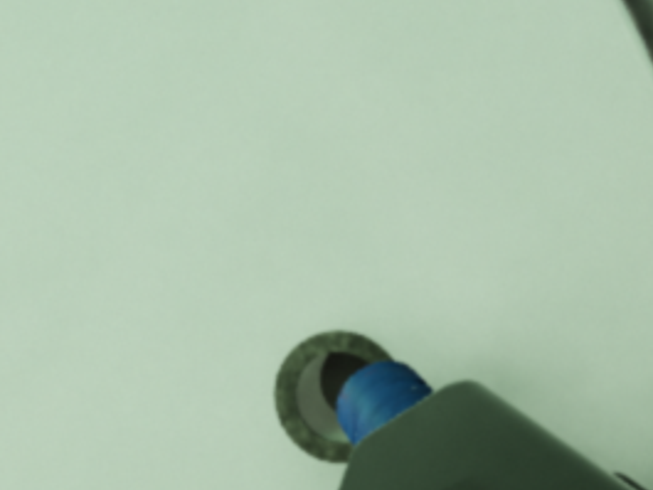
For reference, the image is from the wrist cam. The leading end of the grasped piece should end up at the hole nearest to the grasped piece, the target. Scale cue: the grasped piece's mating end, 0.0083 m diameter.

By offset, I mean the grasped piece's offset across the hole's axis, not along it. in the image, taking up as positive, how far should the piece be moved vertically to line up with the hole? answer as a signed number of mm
-1.2 mm
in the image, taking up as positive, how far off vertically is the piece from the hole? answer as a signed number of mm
+1.2 mm
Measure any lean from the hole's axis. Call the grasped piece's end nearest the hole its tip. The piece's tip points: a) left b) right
a
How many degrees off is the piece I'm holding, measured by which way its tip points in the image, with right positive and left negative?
-28°
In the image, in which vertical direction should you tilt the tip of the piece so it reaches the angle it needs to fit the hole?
Down
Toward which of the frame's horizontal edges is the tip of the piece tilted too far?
Toward the top edge
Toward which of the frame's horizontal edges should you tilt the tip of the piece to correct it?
Toward the bottom edge
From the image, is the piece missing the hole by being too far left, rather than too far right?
No
